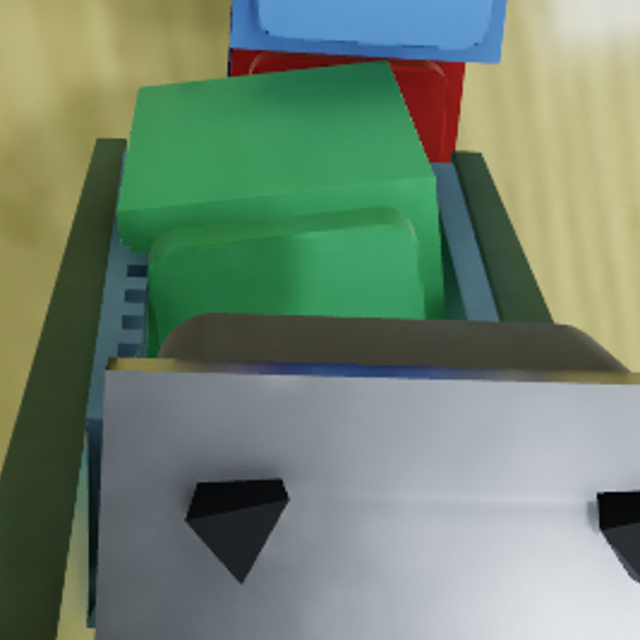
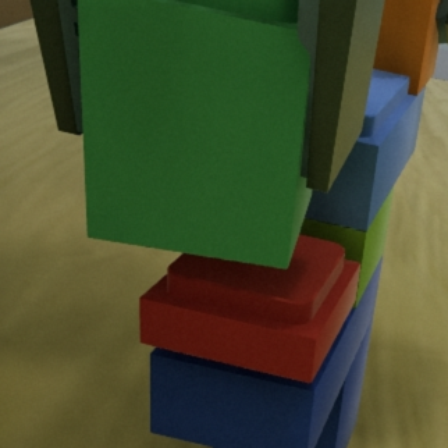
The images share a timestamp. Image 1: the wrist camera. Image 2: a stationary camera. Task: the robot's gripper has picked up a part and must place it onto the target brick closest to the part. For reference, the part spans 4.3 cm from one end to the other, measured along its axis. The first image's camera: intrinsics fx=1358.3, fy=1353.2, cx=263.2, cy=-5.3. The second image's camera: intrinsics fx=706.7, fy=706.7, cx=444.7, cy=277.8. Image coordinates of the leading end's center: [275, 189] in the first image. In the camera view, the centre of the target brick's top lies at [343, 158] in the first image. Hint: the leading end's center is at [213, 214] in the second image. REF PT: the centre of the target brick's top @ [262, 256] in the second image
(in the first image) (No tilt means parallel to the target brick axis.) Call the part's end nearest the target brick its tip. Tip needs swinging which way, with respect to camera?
Away from the camera.
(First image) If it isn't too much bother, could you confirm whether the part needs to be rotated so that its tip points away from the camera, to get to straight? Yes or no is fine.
Yes
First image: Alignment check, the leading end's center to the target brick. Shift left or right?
right
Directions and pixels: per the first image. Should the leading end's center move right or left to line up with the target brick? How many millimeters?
right, 9 mm
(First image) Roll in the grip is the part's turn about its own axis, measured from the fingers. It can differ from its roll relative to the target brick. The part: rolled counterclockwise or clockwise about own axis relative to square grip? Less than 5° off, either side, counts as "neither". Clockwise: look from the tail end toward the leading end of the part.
counterclockwise
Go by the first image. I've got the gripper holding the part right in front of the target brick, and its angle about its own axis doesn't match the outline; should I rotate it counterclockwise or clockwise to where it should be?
Rotate it 10° clockwise.
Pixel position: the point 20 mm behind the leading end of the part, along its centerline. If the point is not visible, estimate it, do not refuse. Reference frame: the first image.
[283, 256]
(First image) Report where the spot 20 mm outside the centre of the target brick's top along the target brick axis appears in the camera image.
[354, 216]
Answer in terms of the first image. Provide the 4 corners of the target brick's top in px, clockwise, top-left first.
[250, 55], [453, 69], [432, 257], [236, 245]
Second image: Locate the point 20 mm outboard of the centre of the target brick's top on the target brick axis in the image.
[270, 156]
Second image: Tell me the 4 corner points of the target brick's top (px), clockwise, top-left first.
[158, 270], [223, 215], [349, 244], [309, 306]
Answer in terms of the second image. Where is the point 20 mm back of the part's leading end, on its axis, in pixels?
[218, 108]
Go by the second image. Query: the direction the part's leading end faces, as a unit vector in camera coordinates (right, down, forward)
[-0.20, 0.86, 0.47]
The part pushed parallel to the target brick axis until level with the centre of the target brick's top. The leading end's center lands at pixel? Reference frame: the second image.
[211, 250]
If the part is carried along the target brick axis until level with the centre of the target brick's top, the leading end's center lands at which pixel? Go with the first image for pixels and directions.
[274, 168]
